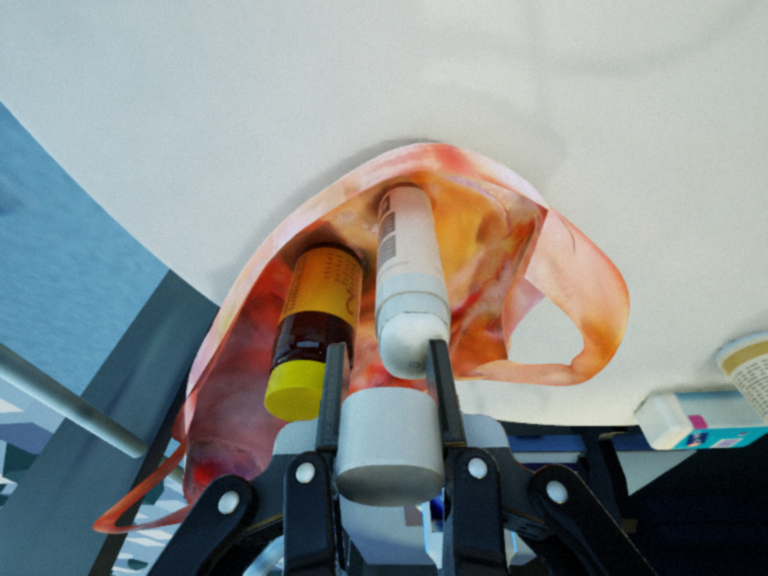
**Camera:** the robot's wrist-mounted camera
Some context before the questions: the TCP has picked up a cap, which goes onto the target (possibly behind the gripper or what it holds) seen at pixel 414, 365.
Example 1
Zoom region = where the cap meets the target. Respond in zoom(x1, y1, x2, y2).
zoom(250, 280, 490, 520)
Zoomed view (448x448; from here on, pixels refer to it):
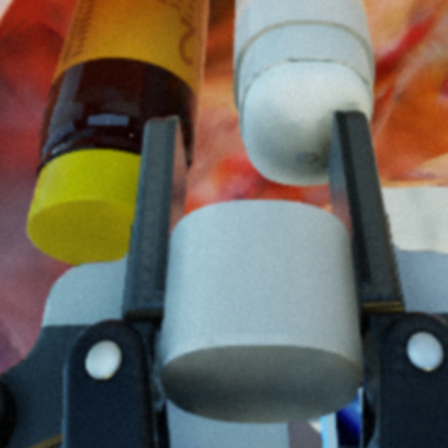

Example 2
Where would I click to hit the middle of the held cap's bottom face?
[260, 259]

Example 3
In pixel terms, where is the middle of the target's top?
[307, 160]

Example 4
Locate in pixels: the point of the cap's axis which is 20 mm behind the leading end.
[260, 385]

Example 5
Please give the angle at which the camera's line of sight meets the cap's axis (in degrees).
67°

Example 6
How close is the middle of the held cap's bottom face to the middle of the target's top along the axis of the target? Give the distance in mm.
22 mm

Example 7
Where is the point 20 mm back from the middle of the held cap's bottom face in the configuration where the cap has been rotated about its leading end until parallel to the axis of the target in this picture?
[260, 384]

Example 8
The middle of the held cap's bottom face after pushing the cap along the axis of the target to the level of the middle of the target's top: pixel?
[260, 154]

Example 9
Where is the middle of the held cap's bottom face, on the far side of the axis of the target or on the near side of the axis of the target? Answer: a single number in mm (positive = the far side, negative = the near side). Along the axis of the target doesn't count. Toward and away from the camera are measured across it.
-3

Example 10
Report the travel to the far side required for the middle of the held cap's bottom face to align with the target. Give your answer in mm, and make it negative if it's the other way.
3

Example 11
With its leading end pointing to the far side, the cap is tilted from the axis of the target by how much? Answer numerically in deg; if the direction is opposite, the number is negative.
-1

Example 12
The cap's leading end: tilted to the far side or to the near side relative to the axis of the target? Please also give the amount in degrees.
near side, 1°
